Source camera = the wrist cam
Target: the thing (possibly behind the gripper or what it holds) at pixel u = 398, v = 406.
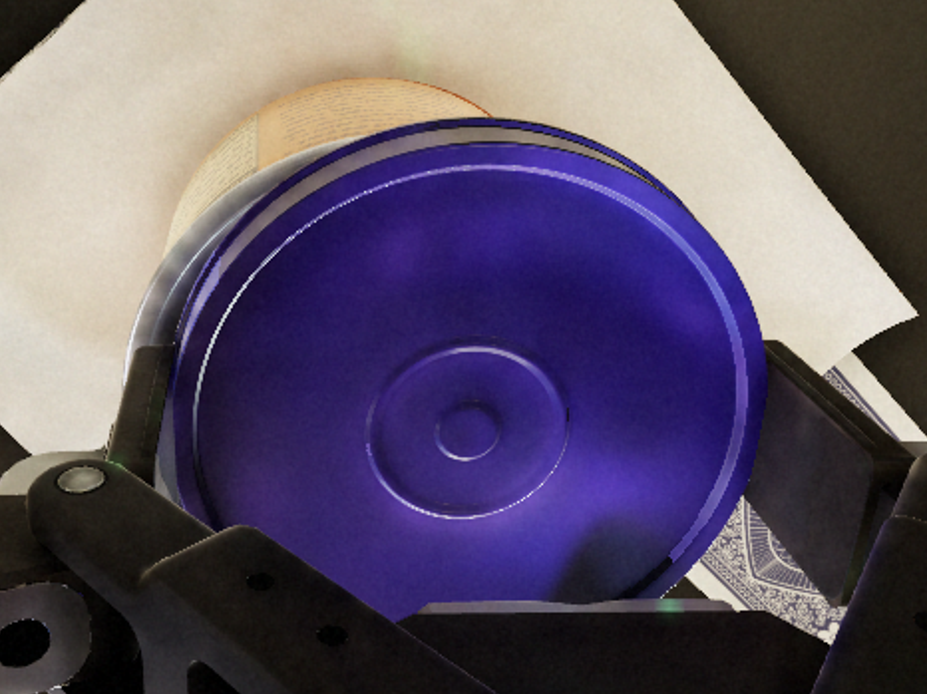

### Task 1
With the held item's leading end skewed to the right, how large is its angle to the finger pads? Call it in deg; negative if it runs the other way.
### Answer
0

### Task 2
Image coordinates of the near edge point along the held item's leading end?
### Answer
(374, 131)

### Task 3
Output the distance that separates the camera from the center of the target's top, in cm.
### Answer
16.4 cm

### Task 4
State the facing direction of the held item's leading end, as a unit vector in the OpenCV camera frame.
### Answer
[-0.03, -0.36, 0.93]

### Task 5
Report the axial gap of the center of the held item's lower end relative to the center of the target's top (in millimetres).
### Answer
3.4 mm

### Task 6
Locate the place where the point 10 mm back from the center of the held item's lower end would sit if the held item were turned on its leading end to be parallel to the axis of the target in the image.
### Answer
(466, 429)

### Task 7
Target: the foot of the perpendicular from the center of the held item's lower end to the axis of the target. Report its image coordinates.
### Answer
(400, 416)

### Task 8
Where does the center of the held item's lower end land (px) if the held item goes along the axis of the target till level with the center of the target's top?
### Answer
(451, 387)

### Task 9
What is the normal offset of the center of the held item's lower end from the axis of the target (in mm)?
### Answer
8.8 mm
